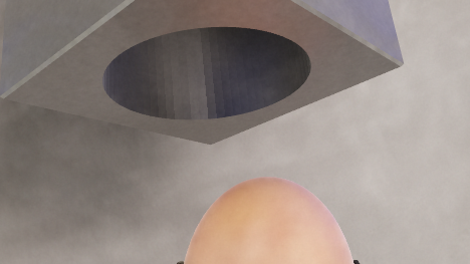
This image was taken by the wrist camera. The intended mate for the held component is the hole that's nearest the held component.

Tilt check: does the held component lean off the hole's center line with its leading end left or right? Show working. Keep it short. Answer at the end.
Leading end at (267, 178)
20 mm back along its center line: (268, 258)
If it were straight, that would be at (277, 257)
The difference has a component of 9.3 px left
At about 4.08 px/mm, that's 9.3 / 4.08 = 2.3 mm
Its rear end leans asin(2.3 / 20) = 7° that way, so its leading end points right
=> Right
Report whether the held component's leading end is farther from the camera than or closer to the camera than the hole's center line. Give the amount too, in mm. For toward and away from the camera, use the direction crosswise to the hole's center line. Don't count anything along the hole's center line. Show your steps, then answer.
Leading end at (267, 178), hole at (208, 81)
Gap along the axis ≈ 15.0 mm
Pushed straight in, it lands at (260, 124)
Its miss has a component of 47.8 px farther from the camera
Scale that way ≈ 1.58 px/mm
Offset = 47.8 / 1.58 = 30.3 mm
=> Farther, 30.3 mm
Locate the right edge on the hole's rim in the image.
(310, 70)
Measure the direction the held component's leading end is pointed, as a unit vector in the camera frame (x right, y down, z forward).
[0.00, -0.93, 0.36]
